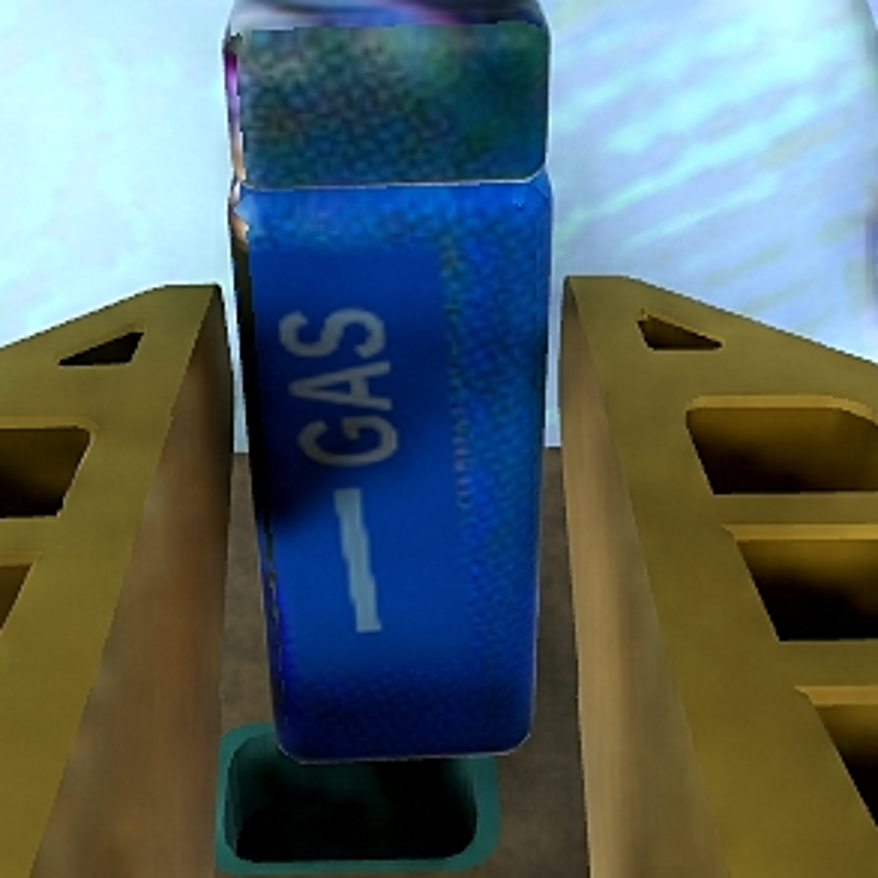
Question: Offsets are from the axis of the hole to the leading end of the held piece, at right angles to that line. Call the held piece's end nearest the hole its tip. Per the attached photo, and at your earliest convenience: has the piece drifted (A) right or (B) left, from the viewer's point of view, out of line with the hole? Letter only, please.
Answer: A
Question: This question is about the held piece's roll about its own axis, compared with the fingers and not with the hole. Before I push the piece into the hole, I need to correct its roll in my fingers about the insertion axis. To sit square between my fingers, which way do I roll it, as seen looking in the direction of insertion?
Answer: Clockwise
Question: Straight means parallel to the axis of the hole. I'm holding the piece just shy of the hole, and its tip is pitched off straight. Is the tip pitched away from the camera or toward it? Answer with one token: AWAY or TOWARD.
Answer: TOWARD
